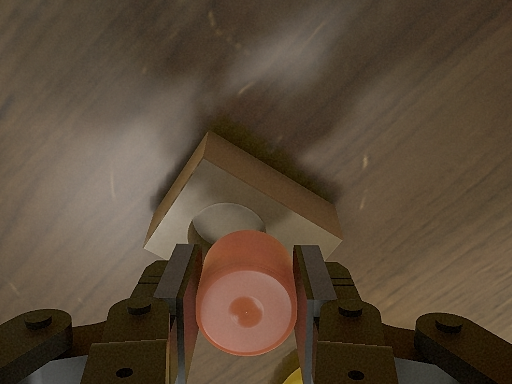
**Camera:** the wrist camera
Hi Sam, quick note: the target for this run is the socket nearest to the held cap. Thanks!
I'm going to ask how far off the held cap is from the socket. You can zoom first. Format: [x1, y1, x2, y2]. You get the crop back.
[110, 94, 400, 384]
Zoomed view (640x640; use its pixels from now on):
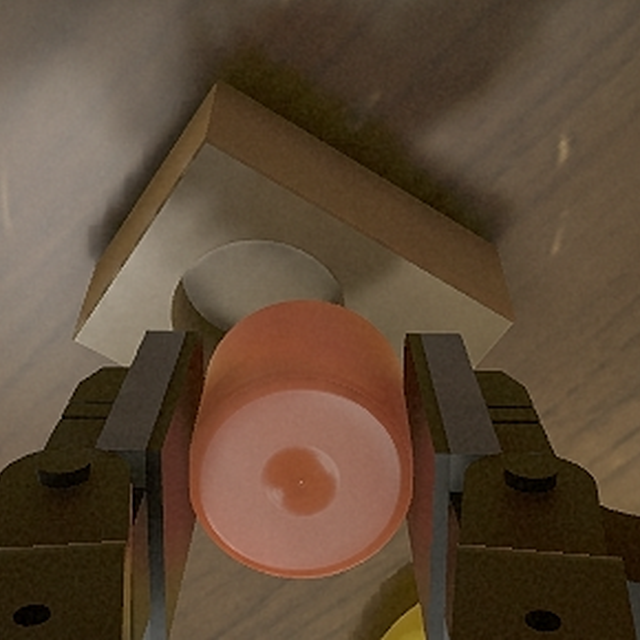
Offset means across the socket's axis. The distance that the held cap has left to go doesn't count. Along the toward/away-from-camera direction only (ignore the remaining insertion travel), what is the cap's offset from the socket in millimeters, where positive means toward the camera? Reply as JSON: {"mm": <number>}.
{"mm": 6.9}
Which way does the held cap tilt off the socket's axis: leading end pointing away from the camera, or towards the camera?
away
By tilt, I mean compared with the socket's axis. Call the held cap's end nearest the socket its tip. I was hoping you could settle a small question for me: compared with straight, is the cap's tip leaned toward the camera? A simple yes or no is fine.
No
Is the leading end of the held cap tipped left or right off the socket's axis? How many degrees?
1.1° right
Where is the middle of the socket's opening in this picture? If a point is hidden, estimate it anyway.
[258, 317]
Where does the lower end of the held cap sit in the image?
[305, 394]
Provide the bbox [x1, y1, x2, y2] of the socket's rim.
[170, 240, 346, 390]
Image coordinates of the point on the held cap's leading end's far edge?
[298, 484]
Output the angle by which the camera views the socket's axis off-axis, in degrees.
31.9
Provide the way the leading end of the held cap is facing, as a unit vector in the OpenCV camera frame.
[0.01, -0.27, 0.96]
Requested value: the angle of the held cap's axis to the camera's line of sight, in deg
24.0
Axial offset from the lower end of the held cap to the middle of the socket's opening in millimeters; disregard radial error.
30.0 mm
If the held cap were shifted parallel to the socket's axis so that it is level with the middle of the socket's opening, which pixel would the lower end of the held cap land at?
[307, 282]
